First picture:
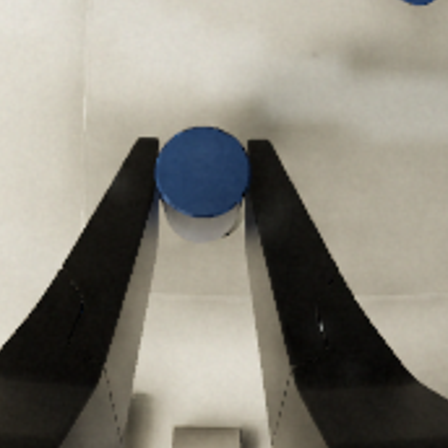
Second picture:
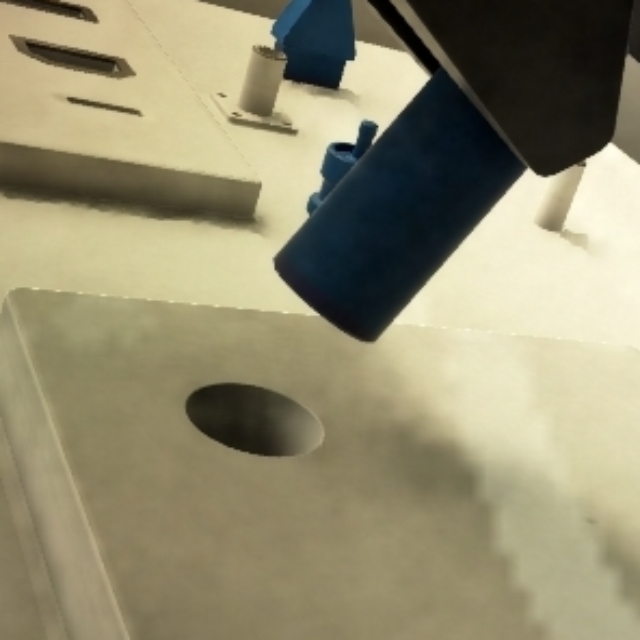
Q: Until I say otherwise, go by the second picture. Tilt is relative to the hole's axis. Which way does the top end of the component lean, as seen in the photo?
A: Right
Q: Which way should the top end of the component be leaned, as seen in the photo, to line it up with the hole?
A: Left
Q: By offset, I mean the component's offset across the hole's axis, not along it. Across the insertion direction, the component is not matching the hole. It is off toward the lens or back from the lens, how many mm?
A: Back from the lens, 4.4 mm.
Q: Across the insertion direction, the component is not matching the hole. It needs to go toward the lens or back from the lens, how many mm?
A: Toward the lens, 4.4 mm.
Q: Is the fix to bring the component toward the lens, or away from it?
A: Toward the lens, 4.4 mm.
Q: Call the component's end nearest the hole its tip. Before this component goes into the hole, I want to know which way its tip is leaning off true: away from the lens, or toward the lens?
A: Toward the lens
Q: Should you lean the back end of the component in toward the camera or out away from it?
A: toward
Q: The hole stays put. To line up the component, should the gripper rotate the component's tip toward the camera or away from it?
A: Rotate the tip 12° away from the camera.
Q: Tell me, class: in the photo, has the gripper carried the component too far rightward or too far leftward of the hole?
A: It has carried it too far rightward.
